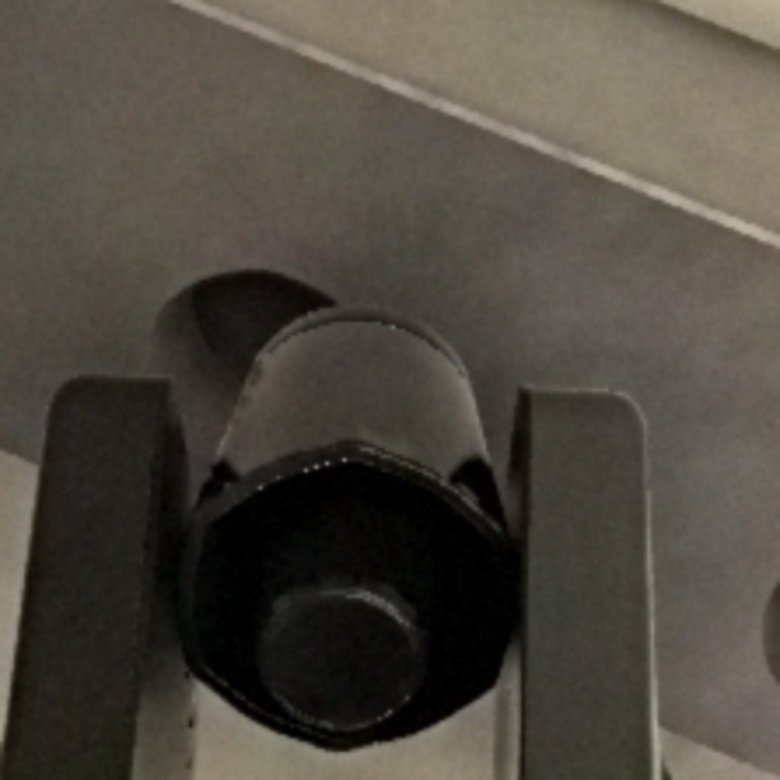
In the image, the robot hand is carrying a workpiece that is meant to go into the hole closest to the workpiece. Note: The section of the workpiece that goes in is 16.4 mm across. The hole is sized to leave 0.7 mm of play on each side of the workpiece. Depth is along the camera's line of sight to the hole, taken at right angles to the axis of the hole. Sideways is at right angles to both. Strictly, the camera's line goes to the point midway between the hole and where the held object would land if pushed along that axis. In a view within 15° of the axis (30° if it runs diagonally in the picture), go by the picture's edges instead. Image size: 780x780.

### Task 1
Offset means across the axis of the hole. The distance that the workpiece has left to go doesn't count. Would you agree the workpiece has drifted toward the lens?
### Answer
Yes

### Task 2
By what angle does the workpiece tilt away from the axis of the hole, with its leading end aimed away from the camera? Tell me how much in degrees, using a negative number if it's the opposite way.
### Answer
10

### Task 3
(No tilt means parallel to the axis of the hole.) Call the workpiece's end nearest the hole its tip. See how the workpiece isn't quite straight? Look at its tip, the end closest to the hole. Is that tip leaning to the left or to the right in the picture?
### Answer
Left

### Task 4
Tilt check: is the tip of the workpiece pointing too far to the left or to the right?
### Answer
left

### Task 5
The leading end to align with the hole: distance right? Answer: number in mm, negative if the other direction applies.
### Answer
-6

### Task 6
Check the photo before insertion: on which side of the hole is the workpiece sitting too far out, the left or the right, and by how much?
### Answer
The right, 6 mm

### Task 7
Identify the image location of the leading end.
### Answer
[358, 408]

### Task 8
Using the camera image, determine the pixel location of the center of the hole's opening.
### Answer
[265, 381]

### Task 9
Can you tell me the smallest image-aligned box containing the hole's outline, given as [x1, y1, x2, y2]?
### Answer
[146, 270, 387, 485]

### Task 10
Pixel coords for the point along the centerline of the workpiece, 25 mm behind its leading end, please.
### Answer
[343, 628]

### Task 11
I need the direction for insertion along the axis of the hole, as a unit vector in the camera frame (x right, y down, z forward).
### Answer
[0.22, -0.42, 0.88]

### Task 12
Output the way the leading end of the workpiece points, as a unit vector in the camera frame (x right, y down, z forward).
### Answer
[0.01, -0.33, 0.94]

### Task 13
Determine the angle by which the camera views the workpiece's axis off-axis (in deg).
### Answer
27°

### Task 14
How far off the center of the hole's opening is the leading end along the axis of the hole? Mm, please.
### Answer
11 mm

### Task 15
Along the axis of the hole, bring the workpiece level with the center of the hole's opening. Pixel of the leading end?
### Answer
[397, 322]

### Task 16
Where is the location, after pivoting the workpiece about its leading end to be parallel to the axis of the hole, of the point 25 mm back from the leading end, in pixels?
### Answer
[244, 661]
